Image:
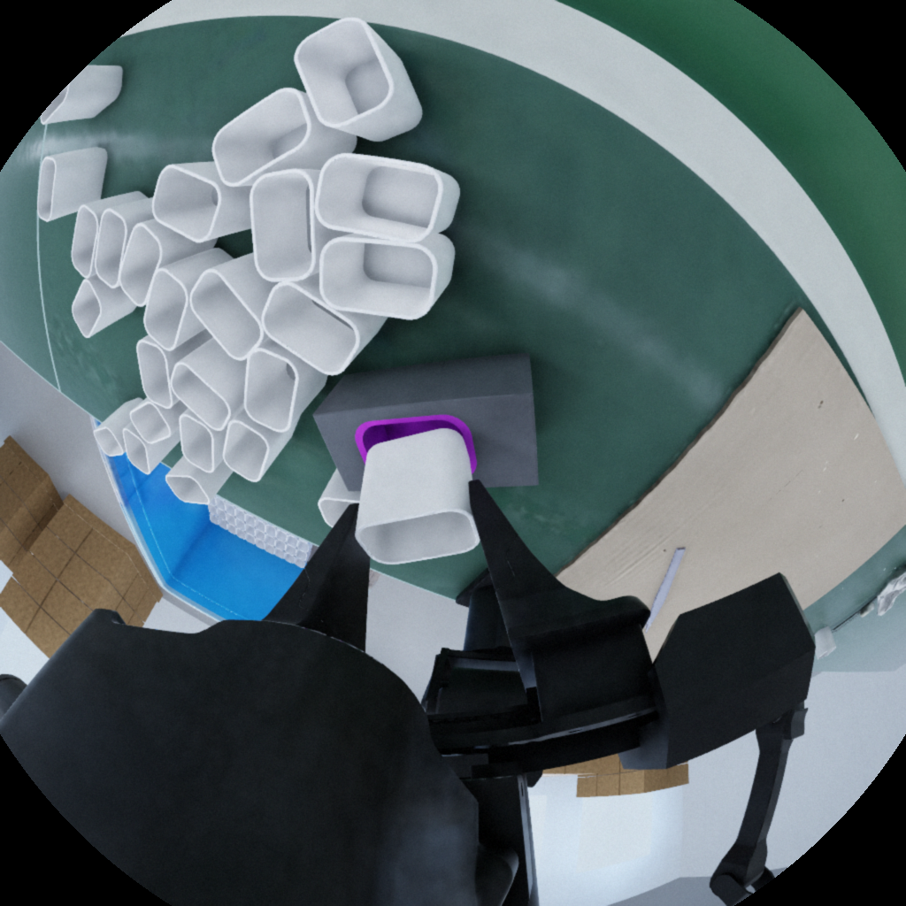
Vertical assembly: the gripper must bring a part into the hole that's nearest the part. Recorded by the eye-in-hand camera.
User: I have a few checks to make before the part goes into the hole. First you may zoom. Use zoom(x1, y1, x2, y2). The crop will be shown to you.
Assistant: zoom(330, 390, 520, 580)
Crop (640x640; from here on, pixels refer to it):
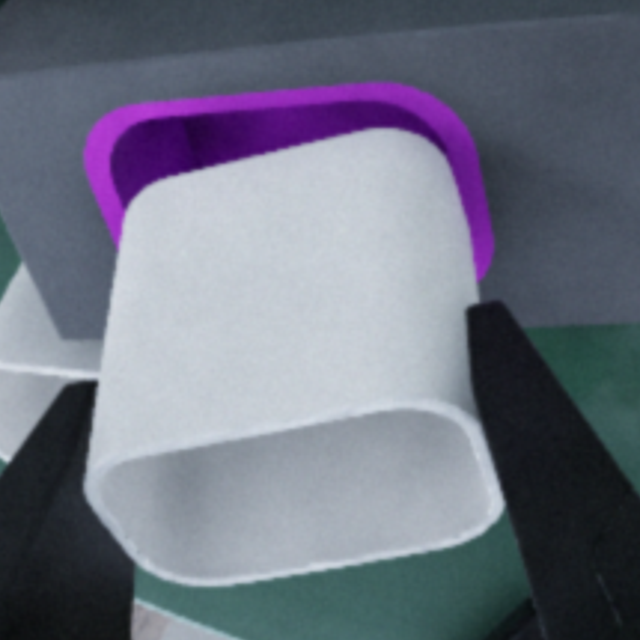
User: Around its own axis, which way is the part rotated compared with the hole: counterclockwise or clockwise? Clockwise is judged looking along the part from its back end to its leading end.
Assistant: Counterclockwise
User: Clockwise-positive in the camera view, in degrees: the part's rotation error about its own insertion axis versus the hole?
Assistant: -3°
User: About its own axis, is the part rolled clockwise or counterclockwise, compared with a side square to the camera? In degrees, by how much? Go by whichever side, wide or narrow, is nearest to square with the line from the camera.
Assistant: Counterclockwise, 18°
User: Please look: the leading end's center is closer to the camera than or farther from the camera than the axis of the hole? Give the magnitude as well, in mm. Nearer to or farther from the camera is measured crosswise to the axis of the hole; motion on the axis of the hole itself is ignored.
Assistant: Closer, 2 mm
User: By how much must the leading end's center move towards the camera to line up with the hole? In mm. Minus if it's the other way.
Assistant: -2
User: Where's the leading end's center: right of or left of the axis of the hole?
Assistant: Right
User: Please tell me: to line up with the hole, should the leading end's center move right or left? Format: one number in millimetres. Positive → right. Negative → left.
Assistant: -3
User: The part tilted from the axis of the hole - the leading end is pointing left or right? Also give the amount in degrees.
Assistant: Left, 12°
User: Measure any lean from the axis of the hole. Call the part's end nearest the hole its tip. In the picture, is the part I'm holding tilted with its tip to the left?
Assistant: Yes
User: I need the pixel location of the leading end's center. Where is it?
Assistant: (297, 230)
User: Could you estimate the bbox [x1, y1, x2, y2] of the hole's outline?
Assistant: [110, 100, 466, 299]
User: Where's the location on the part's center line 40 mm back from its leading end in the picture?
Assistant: (295, 489)
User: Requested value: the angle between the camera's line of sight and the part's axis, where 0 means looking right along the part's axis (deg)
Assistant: 43°
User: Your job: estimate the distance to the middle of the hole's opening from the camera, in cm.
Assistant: 16.3 cm
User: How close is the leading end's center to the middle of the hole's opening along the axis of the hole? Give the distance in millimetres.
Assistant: 5 mm
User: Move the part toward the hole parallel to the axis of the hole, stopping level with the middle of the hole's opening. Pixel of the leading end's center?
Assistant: (306, 205)
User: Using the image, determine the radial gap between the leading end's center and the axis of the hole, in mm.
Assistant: 3 mm
